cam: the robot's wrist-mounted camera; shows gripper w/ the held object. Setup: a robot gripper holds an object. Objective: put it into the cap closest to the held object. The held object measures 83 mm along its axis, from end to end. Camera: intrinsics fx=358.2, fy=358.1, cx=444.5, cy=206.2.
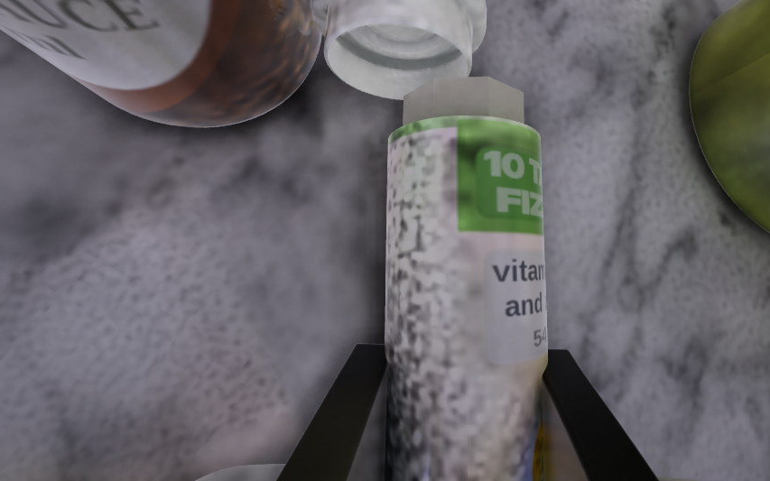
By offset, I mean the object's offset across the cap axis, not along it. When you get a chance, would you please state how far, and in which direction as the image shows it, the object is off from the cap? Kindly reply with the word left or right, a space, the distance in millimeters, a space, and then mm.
right 12.9 mm
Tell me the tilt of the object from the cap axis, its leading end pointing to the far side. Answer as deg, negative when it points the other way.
-1
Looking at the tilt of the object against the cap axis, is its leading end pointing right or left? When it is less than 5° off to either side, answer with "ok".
ok
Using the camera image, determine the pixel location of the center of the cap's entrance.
(399, 68)
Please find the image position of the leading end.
(463, 103)
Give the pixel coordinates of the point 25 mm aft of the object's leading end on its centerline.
(463, 229)
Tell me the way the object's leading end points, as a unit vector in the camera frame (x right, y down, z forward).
[0.01, -0.99, 0.13]
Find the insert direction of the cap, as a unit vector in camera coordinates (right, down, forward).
[0.03, -0.99, 0.15]
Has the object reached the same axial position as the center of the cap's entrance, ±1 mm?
no
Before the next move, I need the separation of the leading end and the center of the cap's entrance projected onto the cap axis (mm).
6.6 mm
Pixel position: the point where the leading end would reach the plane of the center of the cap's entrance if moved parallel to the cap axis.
(464, 72)
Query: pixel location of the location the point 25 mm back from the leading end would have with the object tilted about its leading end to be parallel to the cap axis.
(461, 229)
